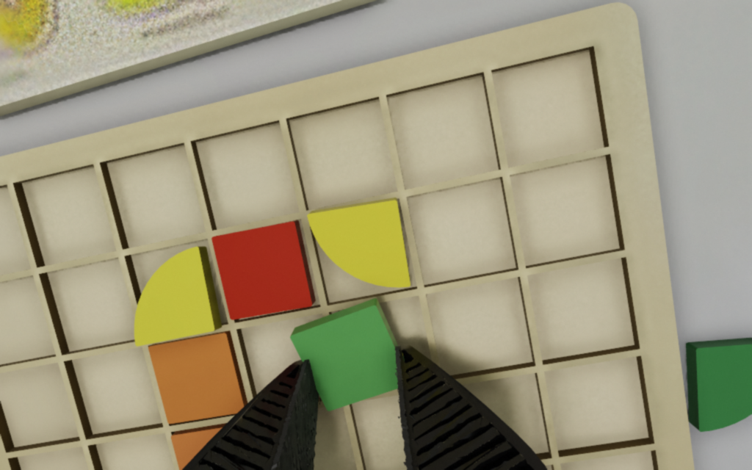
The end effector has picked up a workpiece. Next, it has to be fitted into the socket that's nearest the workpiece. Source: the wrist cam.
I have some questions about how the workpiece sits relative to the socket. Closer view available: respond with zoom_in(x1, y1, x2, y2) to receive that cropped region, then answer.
zoom_in(140, 150, 460, 470)
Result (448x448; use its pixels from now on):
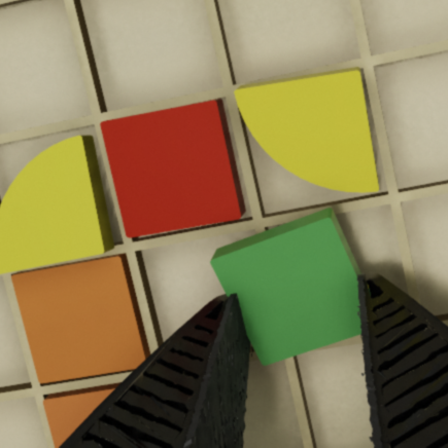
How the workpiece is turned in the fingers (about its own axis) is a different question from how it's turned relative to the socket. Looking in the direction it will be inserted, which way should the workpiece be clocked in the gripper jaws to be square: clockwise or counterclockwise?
Clockwise
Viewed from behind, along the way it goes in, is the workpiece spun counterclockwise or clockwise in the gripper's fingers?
counterclockwise
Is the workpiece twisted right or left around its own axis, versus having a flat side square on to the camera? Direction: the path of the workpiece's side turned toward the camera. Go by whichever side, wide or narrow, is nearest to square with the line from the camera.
left
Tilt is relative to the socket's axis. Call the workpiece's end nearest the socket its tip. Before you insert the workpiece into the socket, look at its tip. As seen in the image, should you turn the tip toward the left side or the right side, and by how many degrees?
The right side, 4 degrees
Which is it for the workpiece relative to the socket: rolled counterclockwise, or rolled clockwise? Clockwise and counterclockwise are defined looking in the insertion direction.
counterclockwise
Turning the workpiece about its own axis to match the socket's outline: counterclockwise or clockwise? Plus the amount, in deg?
10° clockwise
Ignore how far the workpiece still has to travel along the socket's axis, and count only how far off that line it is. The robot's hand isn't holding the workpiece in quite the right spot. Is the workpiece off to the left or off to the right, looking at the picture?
It's off to the left.
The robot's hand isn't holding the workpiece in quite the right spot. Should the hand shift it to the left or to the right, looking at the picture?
It should shift it to the right.
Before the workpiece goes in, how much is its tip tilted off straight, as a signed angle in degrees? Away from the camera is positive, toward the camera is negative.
-8°
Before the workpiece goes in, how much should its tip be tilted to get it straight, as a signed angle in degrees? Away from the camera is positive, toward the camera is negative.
+8°
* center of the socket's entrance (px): x=339, y=276
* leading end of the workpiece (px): x=297, y=282
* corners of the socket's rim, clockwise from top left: x=263, y=226, x=390, y=203, x=415, y=326, x=290, y=346
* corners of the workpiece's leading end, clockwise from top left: x=214, y=249, x=331, y=206, x=379, y=314, x=266, y=352
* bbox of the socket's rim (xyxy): [263, 203, 415, 346]
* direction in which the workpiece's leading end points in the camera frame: [0.06, -0.26, 0.96]
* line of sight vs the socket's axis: 21°
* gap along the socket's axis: 6.3 mm
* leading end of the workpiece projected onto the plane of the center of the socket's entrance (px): x=301, y=271
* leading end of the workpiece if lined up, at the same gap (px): x=337, y=287
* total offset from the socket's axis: 8.4 mm
